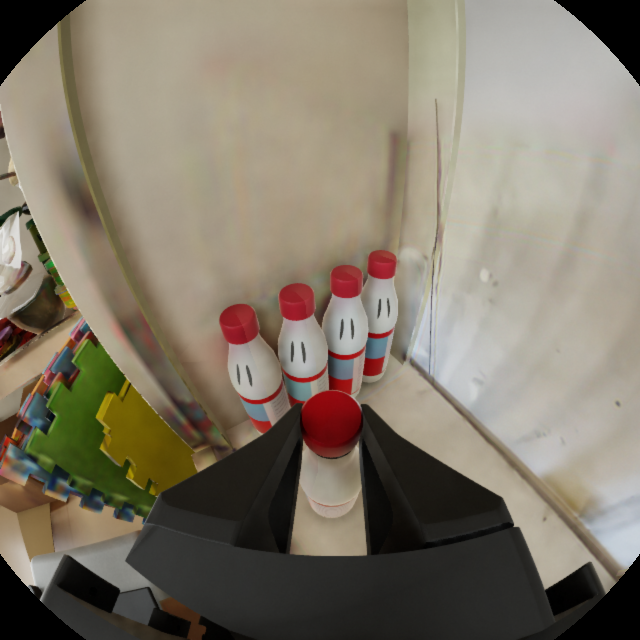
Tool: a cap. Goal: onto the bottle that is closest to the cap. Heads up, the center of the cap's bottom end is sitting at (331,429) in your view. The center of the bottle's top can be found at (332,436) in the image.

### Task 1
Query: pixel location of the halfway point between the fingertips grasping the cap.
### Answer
(331,415)
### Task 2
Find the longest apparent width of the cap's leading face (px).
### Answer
60 px
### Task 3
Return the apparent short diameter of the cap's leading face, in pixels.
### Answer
55 px
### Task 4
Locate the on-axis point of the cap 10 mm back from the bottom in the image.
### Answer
(331,420)
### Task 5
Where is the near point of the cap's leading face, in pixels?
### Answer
(331,457)
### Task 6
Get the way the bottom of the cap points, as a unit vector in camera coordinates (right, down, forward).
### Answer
[0.03, 0.68, 0.73]
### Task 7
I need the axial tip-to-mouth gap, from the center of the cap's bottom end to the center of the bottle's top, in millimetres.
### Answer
2.7 mm
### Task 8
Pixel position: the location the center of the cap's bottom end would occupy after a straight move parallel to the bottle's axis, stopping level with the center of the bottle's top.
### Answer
(331,431)
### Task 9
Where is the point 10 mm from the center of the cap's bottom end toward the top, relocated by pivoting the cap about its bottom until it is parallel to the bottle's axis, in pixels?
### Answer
(331,418)
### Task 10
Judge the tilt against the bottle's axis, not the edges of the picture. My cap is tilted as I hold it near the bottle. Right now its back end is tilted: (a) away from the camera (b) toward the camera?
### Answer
b
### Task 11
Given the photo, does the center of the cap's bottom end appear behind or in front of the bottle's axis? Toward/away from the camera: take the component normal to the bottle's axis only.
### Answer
Behind
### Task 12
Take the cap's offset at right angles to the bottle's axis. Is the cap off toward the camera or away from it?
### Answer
away
